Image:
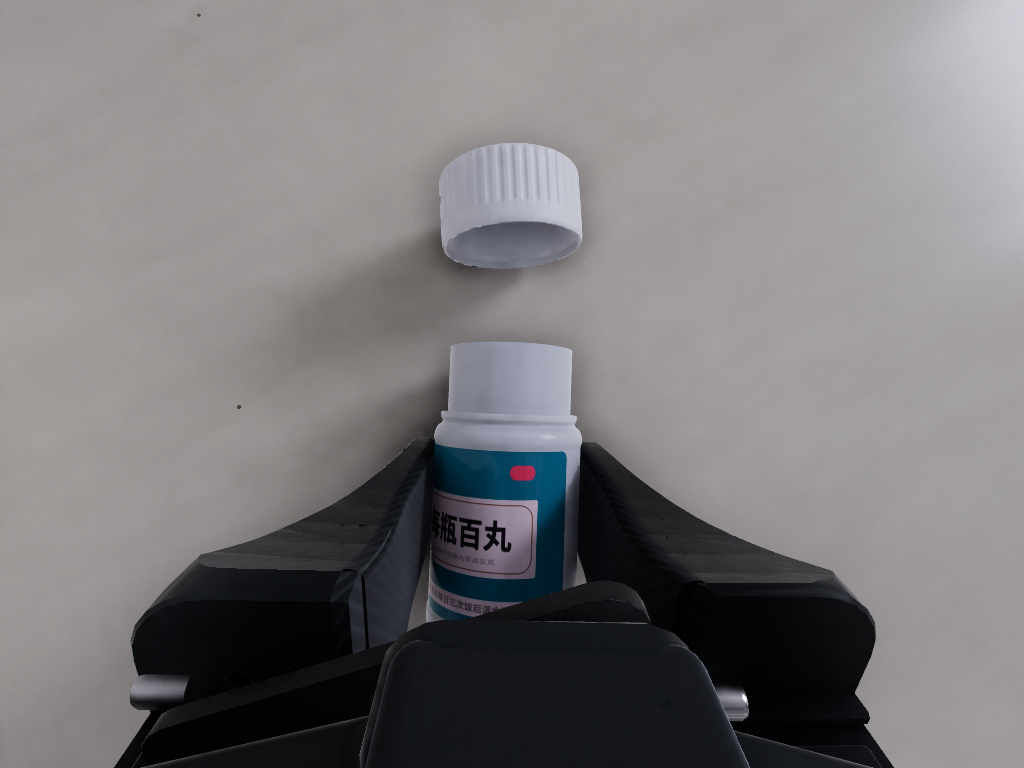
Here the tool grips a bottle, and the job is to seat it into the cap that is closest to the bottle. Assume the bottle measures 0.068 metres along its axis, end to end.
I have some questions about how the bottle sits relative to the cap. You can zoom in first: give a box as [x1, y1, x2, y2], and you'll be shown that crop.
[300, 170, 830, 700]
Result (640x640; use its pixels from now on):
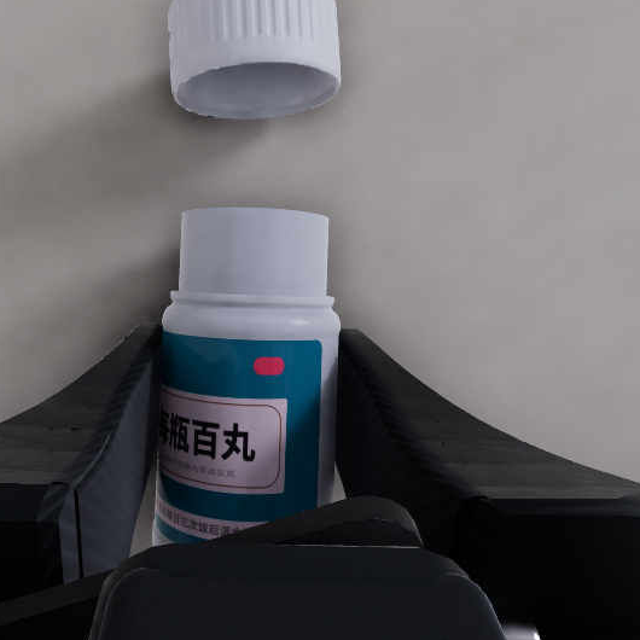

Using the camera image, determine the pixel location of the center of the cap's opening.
[256, 94]

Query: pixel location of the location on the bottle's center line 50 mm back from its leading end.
[246, 460]

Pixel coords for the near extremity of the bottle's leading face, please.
[254, 207]

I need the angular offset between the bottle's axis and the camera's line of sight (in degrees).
83°

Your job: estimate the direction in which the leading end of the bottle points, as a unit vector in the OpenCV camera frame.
[0.04, -1.00, 0.04]

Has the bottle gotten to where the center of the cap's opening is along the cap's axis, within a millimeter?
no

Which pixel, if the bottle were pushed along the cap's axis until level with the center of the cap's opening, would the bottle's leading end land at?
[248, 95]

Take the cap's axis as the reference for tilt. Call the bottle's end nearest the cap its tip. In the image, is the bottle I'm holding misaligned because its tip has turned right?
Yes

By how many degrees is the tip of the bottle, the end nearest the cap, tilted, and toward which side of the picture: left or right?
5° to the right

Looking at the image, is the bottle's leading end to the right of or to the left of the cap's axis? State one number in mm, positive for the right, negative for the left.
-2
